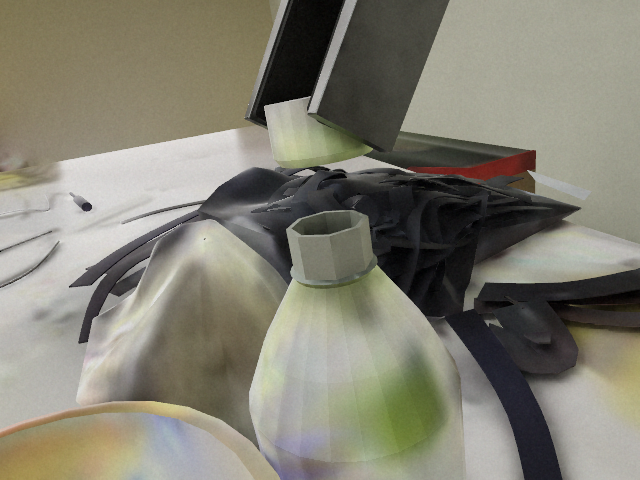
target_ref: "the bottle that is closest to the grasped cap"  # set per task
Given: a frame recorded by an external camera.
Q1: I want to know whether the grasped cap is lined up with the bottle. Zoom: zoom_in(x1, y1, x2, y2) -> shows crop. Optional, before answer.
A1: zoom_in(260, 100, 420, 260)
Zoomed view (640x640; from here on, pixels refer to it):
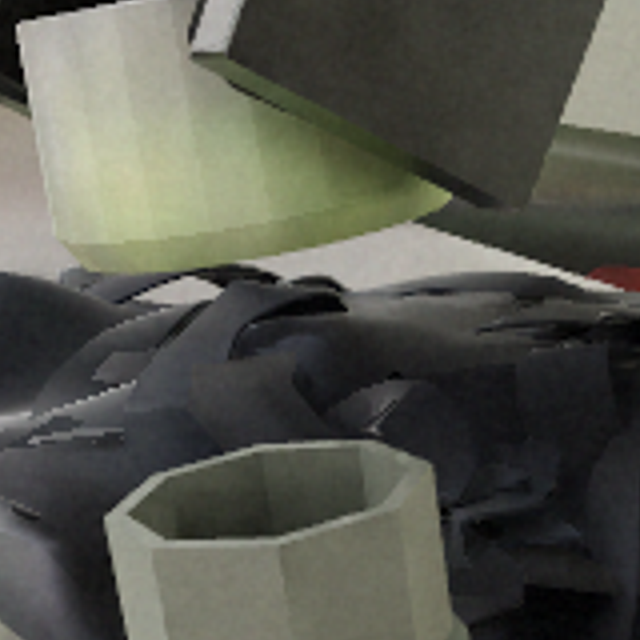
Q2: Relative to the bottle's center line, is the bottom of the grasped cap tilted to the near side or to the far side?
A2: near side
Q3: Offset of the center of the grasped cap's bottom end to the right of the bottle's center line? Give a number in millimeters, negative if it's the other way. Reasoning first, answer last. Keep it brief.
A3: Bottom at [266, 227], bottle at [267, 489]
Gap along the axis ≈ 17.8 mm
Pushed straight on, it lands at [301, 468]
Its miss has a component of 36.6 px right
Scale that way ≈ 13.89 px/mm
Offset = 36.6 / 13.89 = 2.6 mm
Answer: 2.6
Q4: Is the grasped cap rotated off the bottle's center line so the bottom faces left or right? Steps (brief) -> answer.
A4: Bottom at [266, 227]
10 mm back along its center line: [239, 81]
If it were straight, that would be at [244, 80]
The difference has a component of 4.7 px left
At about 14.82 px/mm, that's 4.7 / 14.82 = 0.3 mm
Its top leans asin(0.3 / 10) = 2° that way, so its bottom points right
Answer: right
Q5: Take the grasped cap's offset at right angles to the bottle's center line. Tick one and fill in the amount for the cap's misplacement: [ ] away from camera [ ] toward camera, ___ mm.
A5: Away from camera, 3.6 mm
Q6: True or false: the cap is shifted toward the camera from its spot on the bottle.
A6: False
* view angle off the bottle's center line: 72 degrees
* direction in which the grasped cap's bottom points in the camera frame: [0.18, 0.93, 0.32]
